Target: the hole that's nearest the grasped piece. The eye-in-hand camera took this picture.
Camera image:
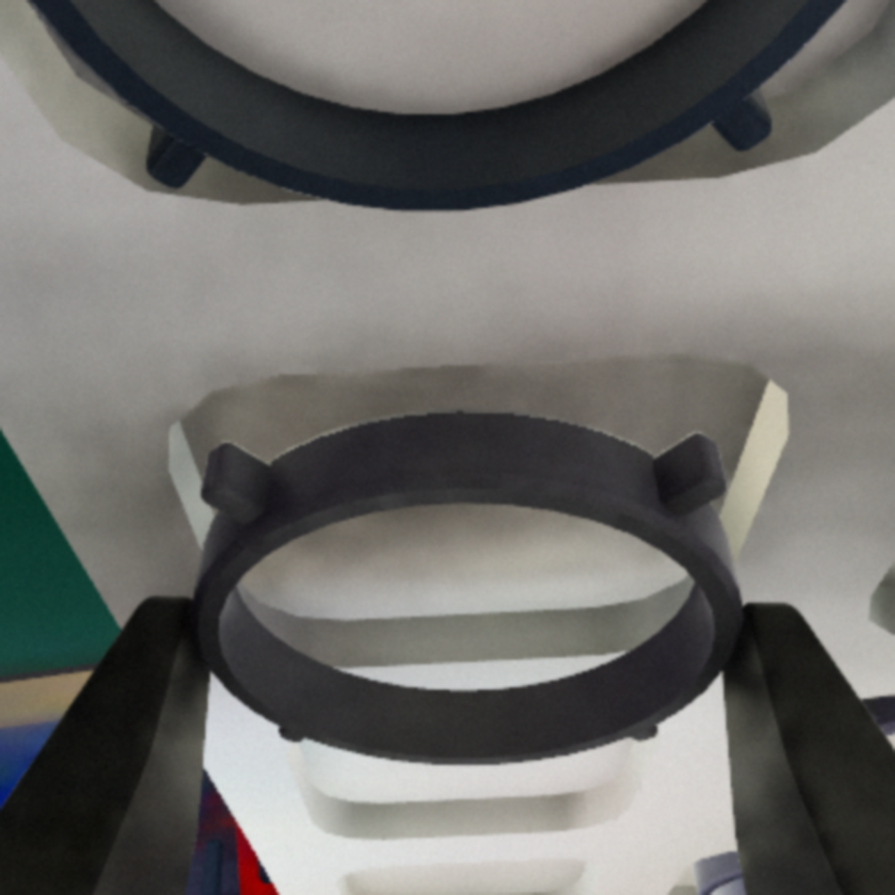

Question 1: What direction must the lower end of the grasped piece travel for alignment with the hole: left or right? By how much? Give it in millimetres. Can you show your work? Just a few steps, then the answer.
Leading end at (463,579), hole at (475,543)
Gap along the axis ≈ 5.5 mm
Pushed straight in, it lands at (459,527)
Its miss has a component of 15.0 px left
Scale that way ≈ 10.6 px/mm
Offset = 15.0 / 10.6 = 1.4 mm
Final answer: Right, 1.4 mm
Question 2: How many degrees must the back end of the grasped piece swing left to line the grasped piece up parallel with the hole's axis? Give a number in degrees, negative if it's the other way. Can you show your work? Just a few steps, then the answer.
Leading end at (463,579)
10 mm back along its center line: (464,680)
If it were straight, that would be at (471,683)
The difference has a component of 6.1 px left
At about 11.94 px/mm, that's 6.1 / 11.94 = 0.5 mm
Its back end leans asin(0.5 / 10) = 3° that way, so its leading end points right
Final answer: -3
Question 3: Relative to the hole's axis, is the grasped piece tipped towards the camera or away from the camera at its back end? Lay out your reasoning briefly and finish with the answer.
Leading end at (463,579)
10 mm back along its center line: (464,680)
If it were straight, that would be at (471,683)
The difference has a component of 3.8 px towards the camera
At about 4.97 px/mm, that's 3.8 / 4.97 = 0.8 mm
Its back end leans asin(0.8 / 10) = 5° that way, so its leading end points away from the camera
Final answer: Towards
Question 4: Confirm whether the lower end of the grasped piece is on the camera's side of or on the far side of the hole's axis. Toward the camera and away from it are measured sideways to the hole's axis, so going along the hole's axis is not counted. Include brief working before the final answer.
Leading end at (463,579), hole at (475,543)
Gap along the axis ≈ 5.5 mm
Pushed straight in, it lands at (459,527)
Its miss has a component of 16.8 px towards the camera
Scale that way ≈ 5.6 px/mm
Offset = 16.8 / 5.6 = 3.0 mm
Final answer: Camera's side
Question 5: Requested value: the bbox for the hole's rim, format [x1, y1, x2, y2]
[131, 340, 828, 674]
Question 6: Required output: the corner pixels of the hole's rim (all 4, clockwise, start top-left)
(131,378), (828,340), (700,650), (248,674)
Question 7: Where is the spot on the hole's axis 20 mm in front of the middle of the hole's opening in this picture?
(493,748)
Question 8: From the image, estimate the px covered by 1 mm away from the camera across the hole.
5.5
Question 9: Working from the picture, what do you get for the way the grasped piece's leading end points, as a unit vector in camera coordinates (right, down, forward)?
[0.02, -0.75, 0.67]
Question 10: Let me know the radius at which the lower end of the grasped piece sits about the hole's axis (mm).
3.3 mm
